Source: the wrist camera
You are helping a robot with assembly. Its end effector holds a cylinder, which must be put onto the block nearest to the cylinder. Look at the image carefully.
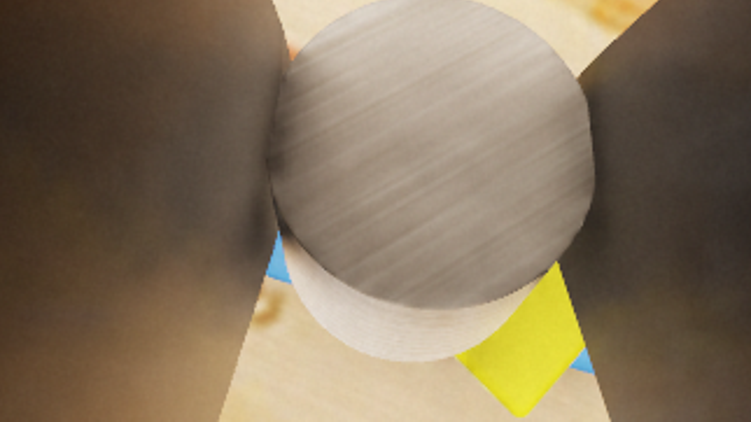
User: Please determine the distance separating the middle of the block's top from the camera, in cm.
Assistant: 11.5 cm
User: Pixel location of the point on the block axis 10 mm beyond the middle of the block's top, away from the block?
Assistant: (520, 223)
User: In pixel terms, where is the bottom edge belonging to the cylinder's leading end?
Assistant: (412, 362)
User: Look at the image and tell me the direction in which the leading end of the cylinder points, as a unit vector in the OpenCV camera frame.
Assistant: [-0.08, 0.51, 0.86]
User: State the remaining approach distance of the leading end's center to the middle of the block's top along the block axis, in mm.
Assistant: Can't tell exactly when looking along the axis: about 1 to 13 mm. A look from the side would settle it.
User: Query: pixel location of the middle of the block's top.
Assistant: (508, 229)
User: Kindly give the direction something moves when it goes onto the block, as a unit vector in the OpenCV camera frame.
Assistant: [-0.04, 0.32, 0.95]
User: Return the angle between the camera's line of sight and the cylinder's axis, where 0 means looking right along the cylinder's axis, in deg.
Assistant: 16.6
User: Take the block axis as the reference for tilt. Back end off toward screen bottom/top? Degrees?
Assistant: Toward screen top, 12.0°
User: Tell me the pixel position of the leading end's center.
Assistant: (411, 226)
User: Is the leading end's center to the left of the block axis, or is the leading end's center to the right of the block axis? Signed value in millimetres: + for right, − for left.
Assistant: -12.5
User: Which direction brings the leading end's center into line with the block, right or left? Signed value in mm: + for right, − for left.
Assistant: 12.5
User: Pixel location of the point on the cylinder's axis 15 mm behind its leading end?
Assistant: (421, 185)
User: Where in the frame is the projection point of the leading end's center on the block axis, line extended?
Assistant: (515, 226)
